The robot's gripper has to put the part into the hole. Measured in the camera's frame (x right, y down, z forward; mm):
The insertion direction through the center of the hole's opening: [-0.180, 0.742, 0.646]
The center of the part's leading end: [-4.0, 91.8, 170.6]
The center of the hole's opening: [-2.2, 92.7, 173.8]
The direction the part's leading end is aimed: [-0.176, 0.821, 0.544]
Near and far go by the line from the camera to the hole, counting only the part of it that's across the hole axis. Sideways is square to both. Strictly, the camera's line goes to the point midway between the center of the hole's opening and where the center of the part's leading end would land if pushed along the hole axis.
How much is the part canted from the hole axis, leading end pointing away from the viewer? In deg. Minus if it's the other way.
-6.7

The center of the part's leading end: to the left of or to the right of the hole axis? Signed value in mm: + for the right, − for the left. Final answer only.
-1

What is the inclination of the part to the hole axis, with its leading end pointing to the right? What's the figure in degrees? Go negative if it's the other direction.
3.0

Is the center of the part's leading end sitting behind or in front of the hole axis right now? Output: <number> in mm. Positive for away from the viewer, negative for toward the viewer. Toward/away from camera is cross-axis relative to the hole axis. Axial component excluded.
-3
